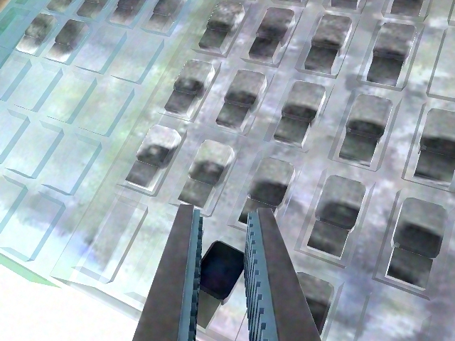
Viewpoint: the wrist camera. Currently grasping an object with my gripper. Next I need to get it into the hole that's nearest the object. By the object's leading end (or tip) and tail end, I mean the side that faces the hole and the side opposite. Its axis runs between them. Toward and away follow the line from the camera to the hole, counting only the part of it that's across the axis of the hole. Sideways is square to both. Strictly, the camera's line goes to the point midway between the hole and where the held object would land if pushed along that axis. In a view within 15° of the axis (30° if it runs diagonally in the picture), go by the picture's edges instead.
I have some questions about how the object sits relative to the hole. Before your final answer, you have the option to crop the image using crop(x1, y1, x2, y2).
crop(90, 131, 300, 341)
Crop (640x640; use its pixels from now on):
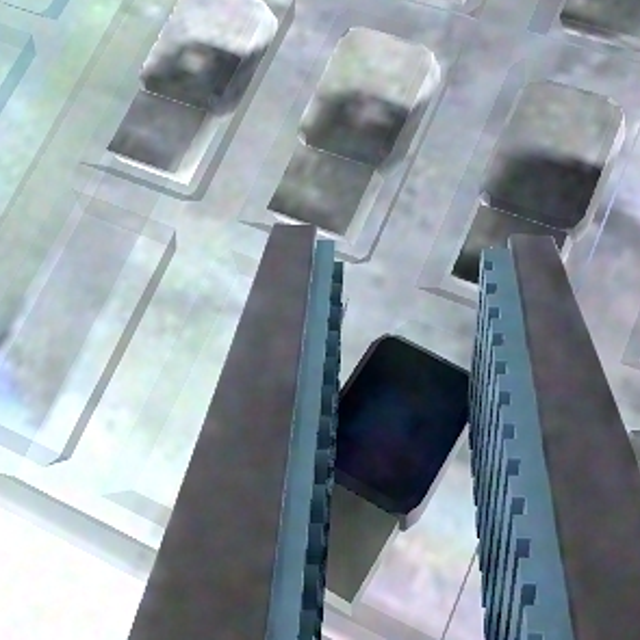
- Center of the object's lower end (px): (371, 477)
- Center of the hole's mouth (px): (417, 477)
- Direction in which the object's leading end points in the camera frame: [-0.05, 0.63, 0.78]
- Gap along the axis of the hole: 5.3 mm
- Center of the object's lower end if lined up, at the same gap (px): (406, 471)
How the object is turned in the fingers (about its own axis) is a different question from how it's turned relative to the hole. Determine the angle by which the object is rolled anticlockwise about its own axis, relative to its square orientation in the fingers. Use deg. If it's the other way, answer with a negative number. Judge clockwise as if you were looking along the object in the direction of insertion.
-29
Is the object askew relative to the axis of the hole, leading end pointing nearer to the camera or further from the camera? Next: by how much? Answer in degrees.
8° further
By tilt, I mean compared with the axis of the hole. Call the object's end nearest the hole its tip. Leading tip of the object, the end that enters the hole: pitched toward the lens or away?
Away
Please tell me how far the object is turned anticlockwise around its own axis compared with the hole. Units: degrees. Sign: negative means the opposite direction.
-4
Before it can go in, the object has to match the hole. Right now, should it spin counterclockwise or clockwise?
counterclockwise
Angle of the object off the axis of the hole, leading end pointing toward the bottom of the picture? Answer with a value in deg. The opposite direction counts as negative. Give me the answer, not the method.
20
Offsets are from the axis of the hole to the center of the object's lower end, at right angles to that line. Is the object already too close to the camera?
No
